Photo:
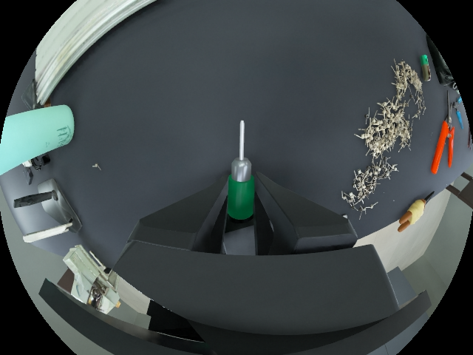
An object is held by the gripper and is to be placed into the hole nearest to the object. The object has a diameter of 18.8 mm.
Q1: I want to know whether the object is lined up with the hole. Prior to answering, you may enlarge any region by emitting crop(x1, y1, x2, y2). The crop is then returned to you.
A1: crop(170, 110, 310, 250)
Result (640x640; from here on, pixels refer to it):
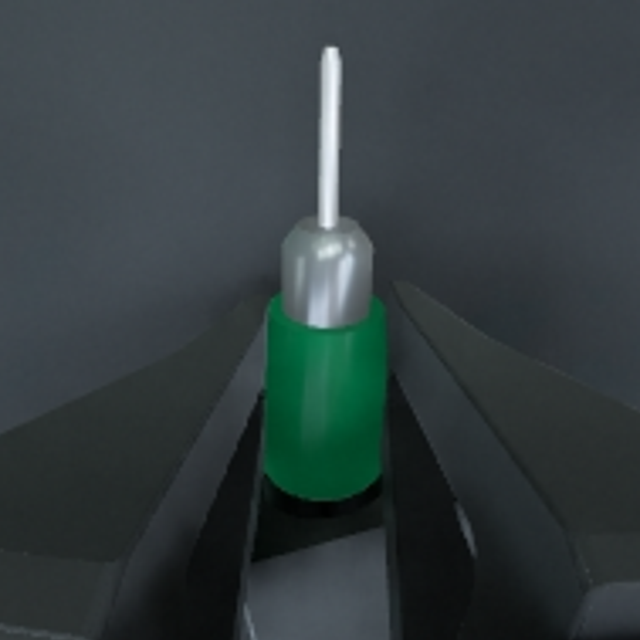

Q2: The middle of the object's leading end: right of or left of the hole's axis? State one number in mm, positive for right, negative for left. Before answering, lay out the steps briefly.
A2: Leading end at (322, 465), hole at (325, 479)
Gap along the axis ≈ 1.4 mm
Pushed straight in, it lands at (323, 472)
Its miss has a component of 1.2 px left
Scale that way ≈ 6.48 px/mm
Offset = 1.2 / 6.48 = 0.2 mm
Answer: -0.2

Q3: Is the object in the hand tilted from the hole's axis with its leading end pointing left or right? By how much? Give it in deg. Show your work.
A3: Leading end at (322, 465)
50 mm back along its center line: (329, 142)
If it were straight, that would be at (272, 141)
The difference has a component of 55.7 px right
At about 7.86 px/mm, that's 55.7 / 7.86 = 7.1 mm
Its tail end leans asin(7.1 / 50) = 8° that way, so its leading end points left
Answer: 8 degrees left

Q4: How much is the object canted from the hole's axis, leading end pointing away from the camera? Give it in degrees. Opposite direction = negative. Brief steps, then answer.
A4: If it were straight, the object would be seen about 56° from end-on
It's seen about 52° from end-on
Its tail end leans 56 - 52 = 4° towards the camera, so its leading end points away from the camera
Answer: 4

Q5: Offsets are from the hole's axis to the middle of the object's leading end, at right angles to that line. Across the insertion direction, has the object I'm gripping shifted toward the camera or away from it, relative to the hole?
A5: It has shifted away from the camera.

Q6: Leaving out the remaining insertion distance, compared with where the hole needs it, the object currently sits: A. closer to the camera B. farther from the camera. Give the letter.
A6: B

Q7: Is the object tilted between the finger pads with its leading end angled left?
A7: no

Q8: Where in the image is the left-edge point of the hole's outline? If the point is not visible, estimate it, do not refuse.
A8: (262, 488)

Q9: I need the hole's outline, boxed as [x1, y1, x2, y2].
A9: [262, 443, 389, 519]

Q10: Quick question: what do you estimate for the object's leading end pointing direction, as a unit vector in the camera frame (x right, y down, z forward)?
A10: [-0.01, 0.90, 0.43]
